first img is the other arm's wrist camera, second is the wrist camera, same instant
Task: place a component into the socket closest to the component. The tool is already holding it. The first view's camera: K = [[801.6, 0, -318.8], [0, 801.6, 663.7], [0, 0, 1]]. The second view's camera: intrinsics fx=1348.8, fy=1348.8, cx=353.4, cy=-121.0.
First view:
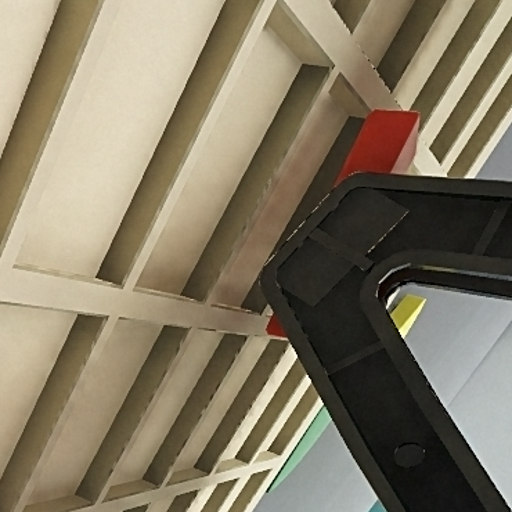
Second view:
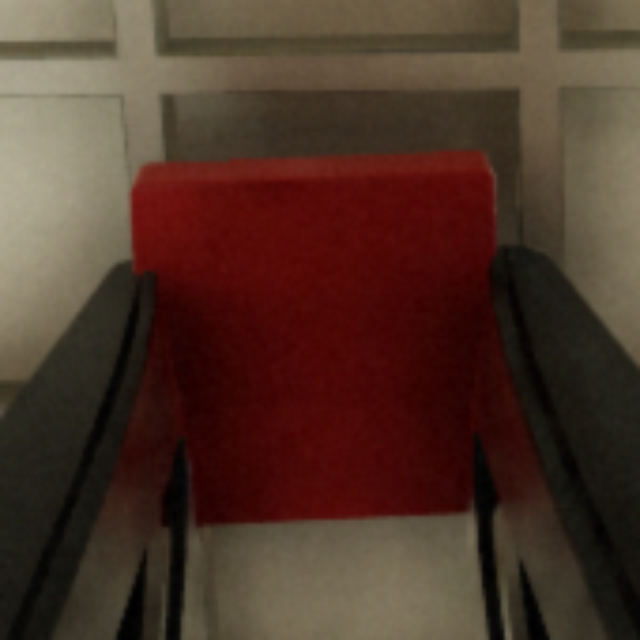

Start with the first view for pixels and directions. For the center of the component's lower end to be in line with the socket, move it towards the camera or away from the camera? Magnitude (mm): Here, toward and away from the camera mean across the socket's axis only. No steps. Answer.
1.9 mm away

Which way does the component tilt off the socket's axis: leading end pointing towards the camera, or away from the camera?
towards

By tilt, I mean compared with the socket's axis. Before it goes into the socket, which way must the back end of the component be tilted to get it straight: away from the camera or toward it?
The back end must be tilted 7° toward the camera.

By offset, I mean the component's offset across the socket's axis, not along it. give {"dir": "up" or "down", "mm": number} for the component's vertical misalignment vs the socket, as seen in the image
{"dir": "down", "mm": 2.3}

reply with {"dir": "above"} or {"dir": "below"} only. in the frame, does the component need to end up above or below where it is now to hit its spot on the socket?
{"dir": "above"}

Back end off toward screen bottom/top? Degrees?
Toward screen top, 5°

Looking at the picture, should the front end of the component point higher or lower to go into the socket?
higher
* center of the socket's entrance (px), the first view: x=294, y=210
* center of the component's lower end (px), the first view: x=320, y=238
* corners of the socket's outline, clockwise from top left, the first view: x=339, y=72, x=375, y=119, x=261, y=314, x=211, y=304
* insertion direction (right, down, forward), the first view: [-0.65, -0.54, 0.54]
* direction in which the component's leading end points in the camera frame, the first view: [-0.75, -0.42, 0.51]
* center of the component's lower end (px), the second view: x=318, y=321
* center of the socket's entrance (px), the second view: x=346, y=255
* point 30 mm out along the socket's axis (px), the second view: x=297, y=527
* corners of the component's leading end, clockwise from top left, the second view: x=136, y=161, x=487, y=148, x=492, y=476, x=152, y=491
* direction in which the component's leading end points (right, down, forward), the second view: [-0.03, -0.12, 0.99]
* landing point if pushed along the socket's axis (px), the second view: x=325, y=285
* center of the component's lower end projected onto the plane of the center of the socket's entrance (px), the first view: x=280, y=228

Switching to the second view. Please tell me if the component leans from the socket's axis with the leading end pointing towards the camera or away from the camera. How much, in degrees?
7 degrees away

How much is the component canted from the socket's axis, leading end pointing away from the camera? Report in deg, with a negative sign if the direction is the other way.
7

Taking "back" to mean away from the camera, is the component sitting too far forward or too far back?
too far back

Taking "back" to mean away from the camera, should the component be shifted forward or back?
forward
